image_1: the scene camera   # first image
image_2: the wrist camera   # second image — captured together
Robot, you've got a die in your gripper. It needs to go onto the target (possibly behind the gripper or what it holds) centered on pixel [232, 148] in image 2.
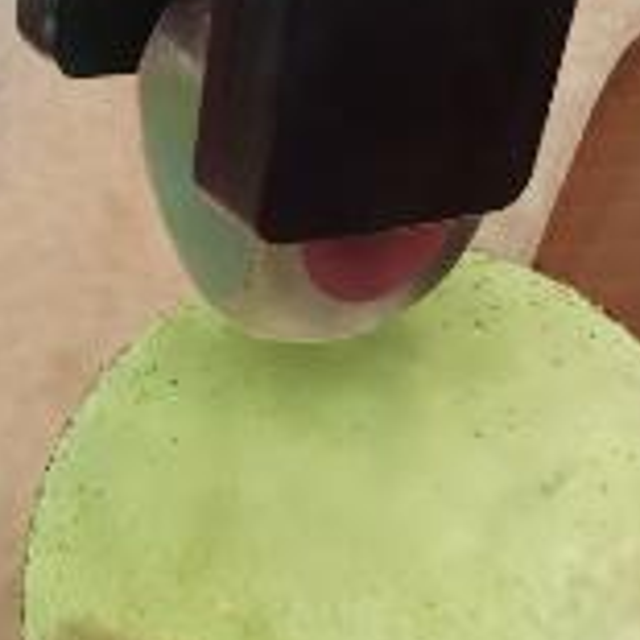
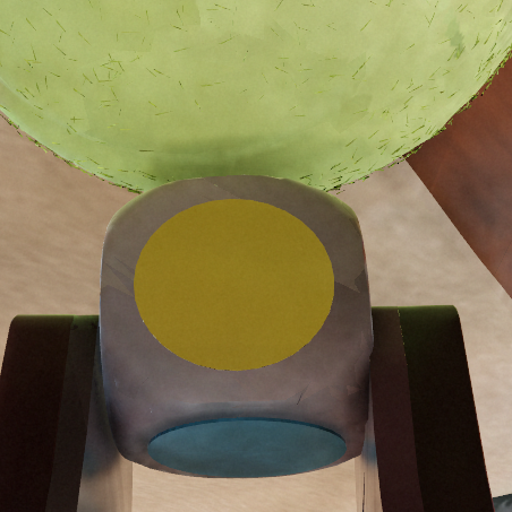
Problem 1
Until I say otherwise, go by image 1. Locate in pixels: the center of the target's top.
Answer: [357, 312]

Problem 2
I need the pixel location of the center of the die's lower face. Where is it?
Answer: [312, 262]

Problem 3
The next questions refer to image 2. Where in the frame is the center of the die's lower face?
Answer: [235, 230]

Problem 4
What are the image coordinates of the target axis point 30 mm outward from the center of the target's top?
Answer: [237, 493]

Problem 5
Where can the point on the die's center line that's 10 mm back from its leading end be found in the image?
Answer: [237, 337]

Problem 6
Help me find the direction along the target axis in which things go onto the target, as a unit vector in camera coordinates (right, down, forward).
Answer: [-0.03, -0.88, 0.47]

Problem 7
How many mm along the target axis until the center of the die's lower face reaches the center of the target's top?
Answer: 5.9 mm

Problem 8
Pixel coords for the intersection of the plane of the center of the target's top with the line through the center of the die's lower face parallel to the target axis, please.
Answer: [235, 173]

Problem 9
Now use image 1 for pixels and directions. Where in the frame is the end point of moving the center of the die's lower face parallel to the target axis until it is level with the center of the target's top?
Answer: [316, 330]

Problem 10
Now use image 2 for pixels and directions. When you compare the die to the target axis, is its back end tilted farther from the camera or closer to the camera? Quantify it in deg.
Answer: 1° farther

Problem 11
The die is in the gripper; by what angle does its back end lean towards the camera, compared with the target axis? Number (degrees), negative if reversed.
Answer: -1

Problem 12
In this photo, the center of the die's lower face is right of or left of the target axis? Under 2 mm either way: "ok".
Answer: ok

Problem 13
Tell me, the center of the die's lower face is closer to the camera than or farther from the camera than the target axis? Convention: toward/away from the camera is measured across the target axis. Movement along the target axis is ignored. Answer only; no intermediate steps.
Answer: Farther

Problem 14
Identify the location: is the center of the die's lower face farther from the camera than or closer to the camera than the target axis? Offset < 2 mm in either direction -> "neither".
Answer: Farther
